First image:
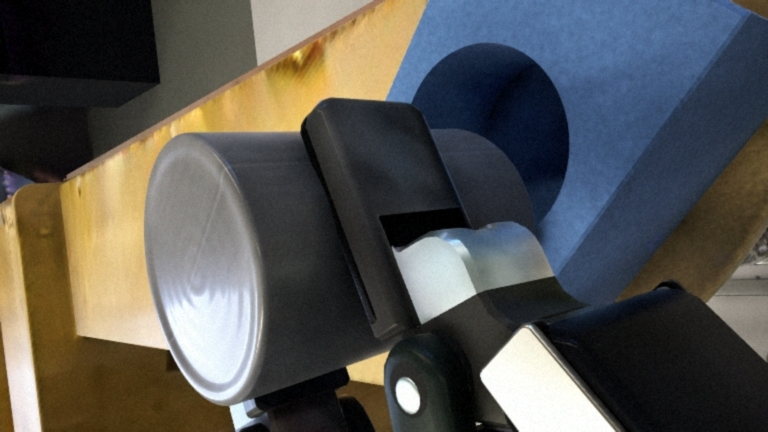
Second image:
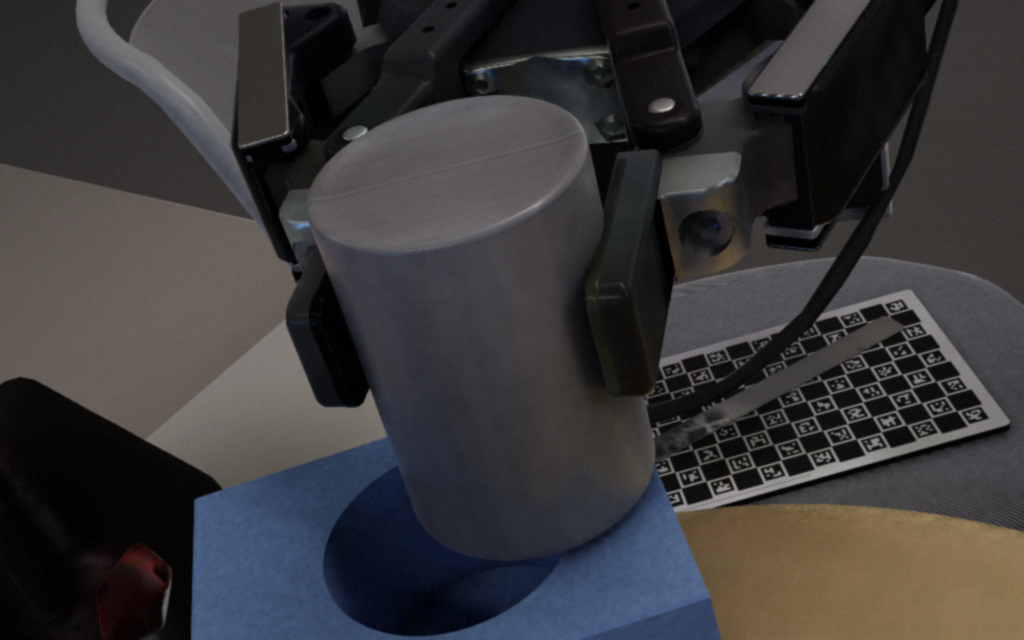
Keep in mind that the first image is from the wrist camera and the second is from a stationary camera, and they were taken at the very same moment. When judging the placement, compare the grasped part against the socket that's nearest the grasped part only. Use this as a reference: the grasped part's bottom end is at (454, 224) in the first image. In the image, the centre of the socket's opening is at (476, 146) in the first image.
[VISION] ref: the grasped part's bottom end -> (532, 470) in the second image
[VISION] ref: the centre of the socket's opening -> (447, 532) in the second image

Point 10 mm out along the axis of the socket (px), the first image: (446, 147)
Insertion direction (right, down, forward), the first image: [0.73, -0.09, 0.68]
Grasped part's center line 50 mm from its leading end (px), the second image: (461, 232)
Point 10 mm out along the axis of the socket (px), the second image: (431, 490)
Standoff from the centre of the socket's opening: 0.20 cm
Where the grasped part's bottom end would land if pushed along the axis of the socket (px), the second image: (535, 478)
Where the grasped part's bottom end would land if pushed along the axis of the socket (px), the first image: (460, 223)
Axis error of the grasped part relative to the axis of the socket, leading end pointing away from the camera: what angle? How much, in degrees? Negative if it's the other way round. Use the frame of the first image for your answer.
-1
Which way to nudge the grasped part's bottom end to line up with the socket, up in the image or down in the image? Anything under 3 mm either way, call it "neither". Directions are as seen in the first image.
Up
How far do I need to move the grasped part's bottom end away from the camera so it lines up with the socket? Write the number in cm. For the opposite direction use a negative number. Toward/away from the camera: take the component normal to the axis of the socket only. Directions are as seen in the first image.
-0.65
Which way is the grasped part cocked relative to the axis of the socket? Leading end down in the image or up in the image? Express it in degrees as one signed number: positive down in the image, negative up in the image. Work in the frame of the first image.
-1
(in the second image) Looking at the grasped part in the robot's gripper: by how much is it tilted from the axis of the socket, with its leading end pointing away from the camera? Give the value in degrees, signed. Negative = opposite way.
0
